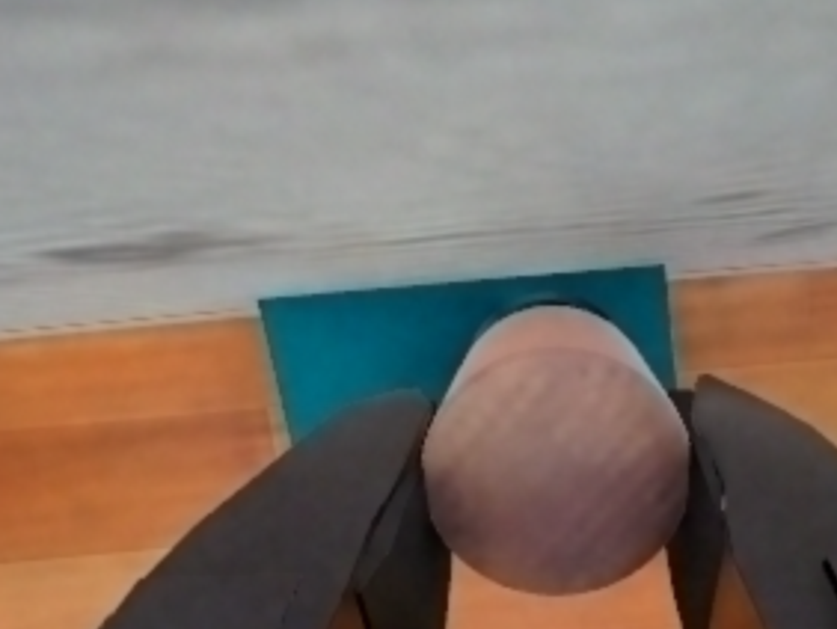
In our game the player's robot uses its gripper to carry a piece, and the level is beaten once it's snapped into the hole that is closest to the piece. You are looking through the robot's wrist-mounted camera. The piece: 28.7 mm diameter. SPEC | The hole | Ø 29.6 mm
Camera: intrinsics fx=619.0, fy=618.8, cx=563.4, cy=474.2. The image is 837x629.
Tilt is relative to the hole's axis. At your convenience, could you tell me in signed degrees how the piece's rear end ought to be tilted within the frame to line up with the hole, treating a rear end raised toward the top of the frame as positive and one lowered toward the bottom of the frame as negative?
+12°
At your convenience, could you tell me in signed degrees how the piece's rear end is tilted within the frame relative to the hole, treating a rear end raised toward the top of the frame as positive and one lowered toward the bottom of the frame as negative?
-12°
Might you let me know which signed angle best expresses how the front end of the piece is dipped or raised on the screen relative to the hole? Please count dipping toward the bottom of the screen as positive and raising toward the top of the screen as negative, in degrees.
-12°
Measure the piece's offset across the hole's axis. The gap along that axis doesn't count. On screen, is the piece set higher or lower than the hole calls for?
lower
